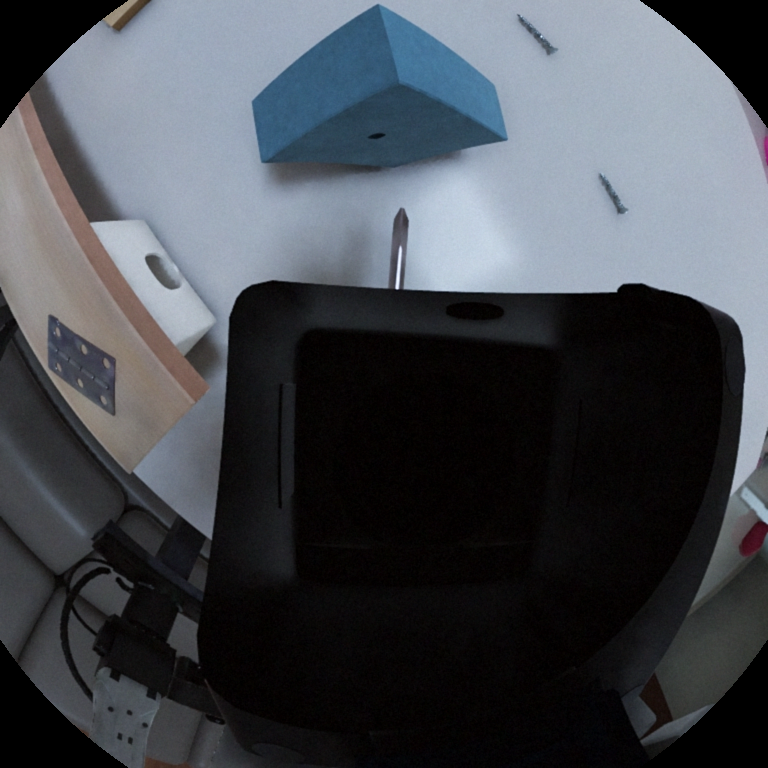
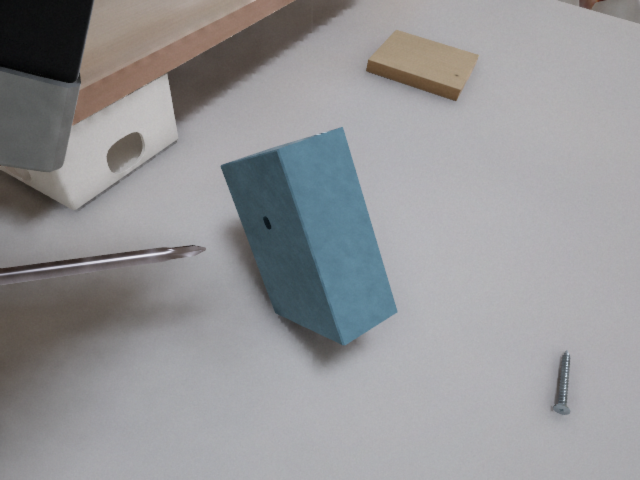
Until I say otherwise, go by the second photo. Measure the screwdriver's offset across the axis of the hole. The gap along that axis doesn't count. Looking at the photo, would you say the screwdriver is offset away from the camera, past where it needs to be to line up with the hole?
No

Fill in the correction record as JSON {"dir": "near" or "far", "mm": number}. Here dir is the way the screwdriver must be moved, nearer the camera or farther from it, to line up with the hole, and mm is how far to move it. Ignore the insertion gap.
{"dir": "far", "mm": 5.6}

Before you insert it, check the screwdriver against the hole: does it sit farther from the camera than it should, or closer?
Closer

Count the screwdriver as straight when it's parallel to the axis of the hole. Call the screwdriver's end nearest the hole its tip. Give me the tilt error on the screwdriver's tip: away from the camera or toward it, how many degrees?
Toward the camera, 4°

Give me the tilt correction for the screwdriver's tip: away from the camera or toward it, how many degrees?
Away from the camera, 4°

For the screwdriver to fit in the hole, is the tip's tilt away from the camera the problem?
No

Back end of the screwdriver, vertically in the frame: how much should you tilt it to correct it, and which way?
15°, down
